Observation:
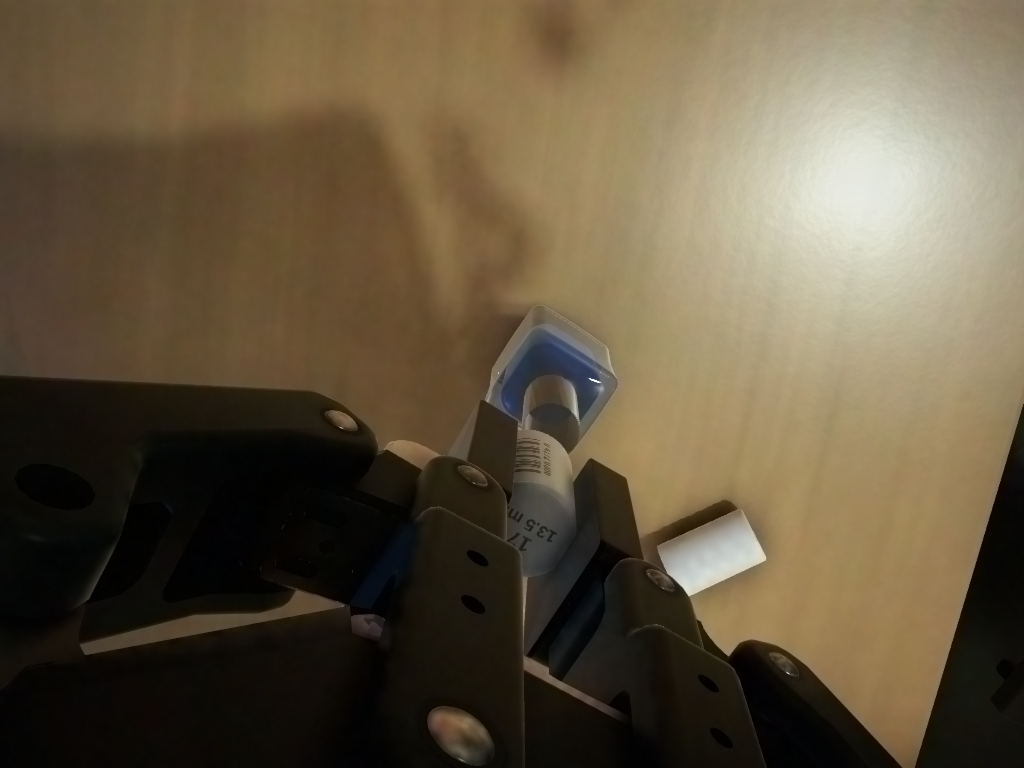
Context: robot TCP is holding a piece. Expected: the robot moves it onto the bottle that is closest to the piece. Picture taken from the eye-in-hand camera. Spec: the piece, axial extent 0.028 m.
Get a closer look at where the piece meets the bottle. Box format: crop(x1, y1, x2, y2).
crop(360, 340, 630, 610)
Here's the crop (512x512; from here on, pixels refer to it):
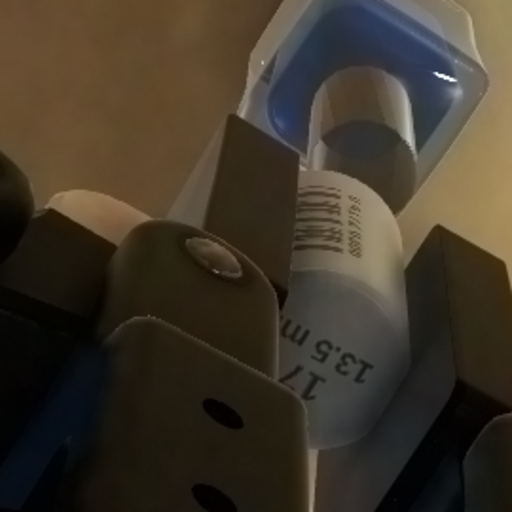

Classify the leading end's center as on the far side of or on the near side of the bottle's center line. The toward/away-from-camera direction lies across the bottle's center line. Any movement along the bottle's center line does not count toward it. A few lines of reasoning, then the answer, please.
Leading end at (316, 251), bottle at (361, 172)
Gap along the axis ≈ 32.1 mm
Pushed straight on, it lands at (322, 154)
Its miss has a component of 17.4 px to the near side
Scale that way ≈ 8.09 px/mm
Offset = 17.4 / 8.09 = 2.2 mm
So: near side

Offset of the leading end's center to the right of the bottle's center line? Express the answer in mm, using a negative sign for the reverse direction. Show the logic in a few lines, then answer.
Leading end at (316, 251), bottle at (361, 172)
Gap along the axis ≈ 32.1 mm
Pushed straight on, it lands at (322, 154)
Its miss has a component of 40.1 px left
Scale that way ≈ 8.5 px/mm
Offset = 40.1 / 8.5 = 4.7 mm
So: -4.7

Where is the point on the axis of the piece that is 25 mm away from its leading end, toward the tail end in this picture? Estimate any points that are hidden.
(313, 351)

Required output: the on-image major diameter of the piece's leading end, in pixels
172 px

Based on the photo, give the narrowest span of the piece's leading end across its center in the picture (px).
162 px

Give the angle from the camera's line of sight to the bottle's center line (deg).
18 deg

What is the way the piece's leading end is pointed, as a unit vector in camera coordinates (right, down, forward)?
[0.03, -0.25, 0.97]

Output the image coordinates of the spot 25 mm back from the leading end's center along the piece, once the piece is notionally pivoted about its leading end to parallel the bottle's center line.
(309, 354)
